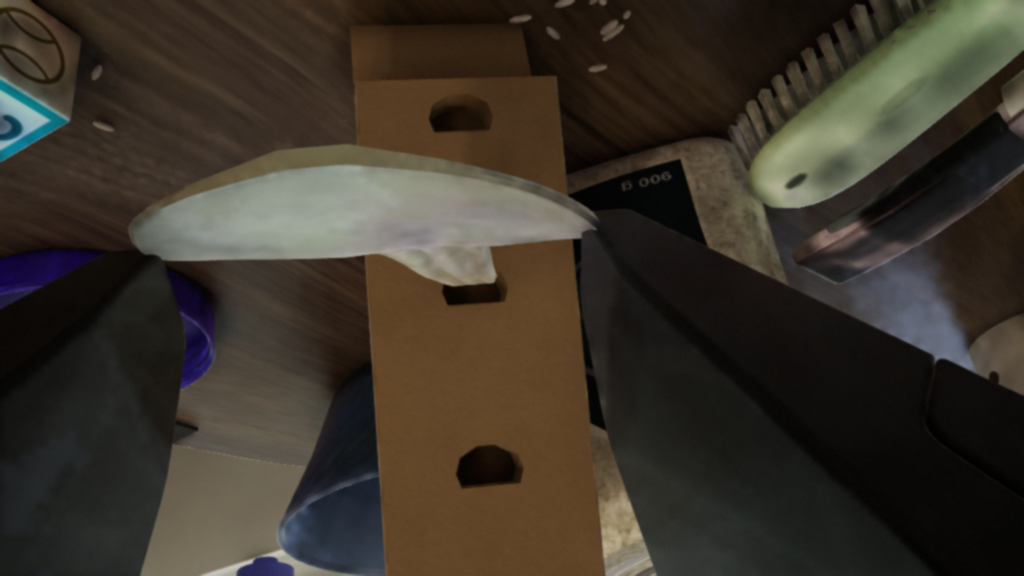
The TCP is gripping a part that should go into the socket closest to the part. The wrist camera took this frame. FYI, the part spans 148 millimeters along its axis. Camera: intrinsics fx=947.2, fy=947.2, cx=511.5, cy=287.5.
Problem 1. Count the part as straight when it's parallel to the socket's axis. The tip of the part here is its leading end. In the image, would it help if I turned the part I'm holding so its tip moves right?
No
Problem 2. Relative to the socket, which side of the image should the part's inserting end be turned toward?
Left
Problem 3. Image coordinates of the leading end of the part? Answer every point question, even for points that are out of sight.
(473, 276)
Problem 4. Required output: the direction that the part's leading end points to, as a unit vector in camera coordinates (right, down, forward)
[0.03, 0.04, 1.00]
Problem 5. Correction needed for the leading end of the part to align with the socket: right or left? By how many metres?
0.002 m right
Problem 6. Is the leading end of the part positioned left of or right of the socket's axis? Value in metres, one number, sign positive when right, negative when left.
-0.002
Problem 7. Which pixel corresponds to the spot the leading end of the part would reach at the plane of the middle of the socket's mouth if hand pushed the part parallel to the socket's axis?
(467, 286)
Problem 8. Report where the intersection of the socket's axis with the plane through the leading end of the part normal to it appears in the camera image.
(481, 274)
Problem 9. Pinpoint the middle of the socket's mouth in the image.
(474, 284)
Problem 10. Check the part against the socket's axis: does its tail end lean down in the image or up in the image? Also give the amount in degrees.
7.2 degrees down
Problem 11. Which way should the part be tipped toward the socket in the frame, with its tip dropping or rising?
dropping
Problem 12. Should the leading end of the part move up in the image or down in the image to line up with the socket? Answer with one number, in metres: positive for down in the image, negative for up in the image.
0.000
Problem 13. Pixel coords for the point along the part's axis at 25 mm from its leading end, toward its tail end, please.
(464, 270)
